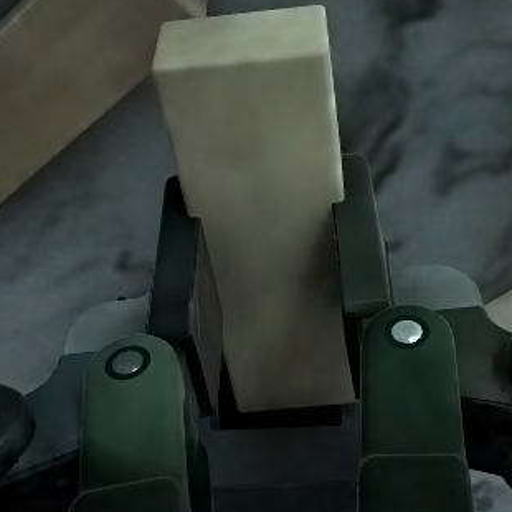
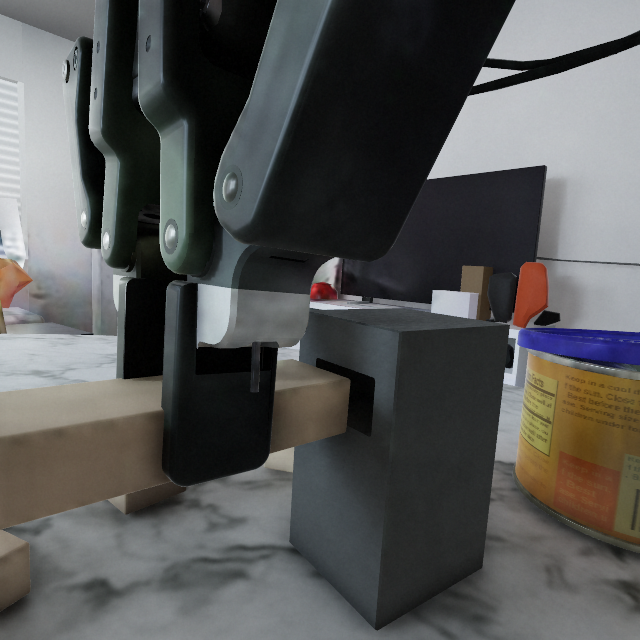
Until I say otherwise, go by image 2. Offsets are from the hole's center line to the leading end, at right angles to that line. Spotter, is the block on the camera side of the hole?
No
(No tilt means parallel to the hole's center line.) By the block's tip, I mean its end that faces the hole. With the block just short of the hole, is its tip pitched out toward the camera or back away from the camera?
Back away from the camera
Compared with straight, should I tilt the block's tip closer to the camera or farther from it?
Closer to the camera.
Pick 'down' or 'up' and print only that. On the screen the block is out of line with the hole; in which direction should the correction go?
down
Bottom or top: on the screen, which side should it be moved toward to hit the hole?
bottom
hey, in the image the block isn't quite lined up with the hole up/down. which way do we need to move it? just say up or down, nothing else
down
